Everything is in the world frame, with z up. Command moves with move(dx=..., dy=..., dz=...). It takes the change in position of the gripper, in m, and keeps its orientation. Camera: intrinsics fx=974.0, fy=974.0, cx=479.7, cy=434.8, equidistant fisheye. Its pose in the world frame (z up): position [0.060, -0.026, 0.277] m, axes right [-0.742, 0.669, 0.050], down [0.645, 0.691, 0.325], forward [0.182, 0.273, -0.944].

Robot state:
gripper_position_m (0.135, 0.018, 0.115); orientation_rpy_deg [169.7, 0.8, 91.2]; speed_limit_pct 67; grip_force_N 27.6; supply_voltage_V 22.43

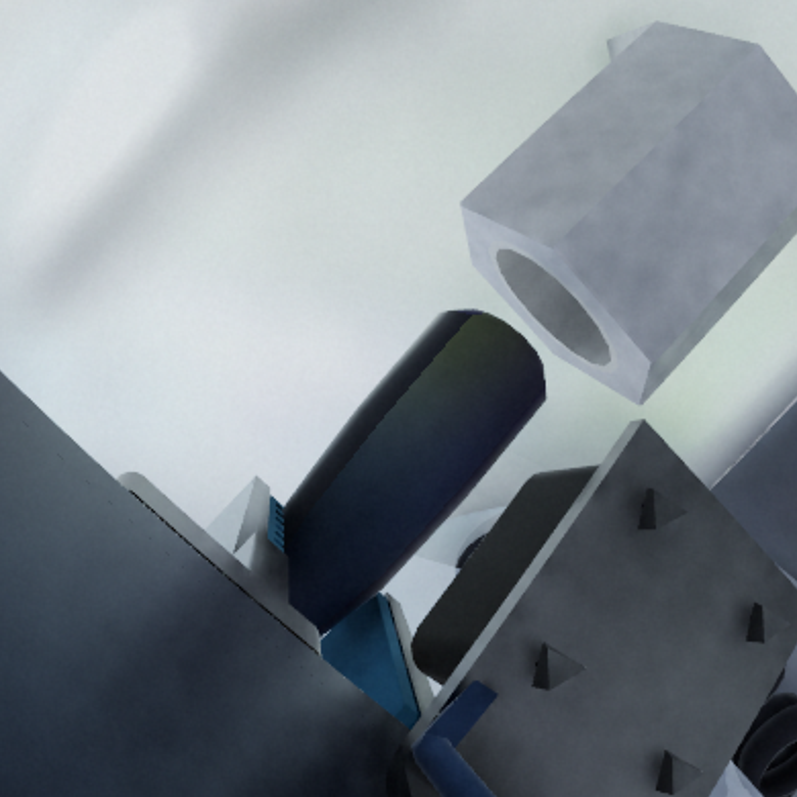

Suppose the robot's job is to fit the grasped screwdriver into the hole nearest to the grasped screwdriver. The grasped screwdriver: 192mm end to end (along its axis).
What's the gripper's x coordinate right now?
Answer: 0.135 m
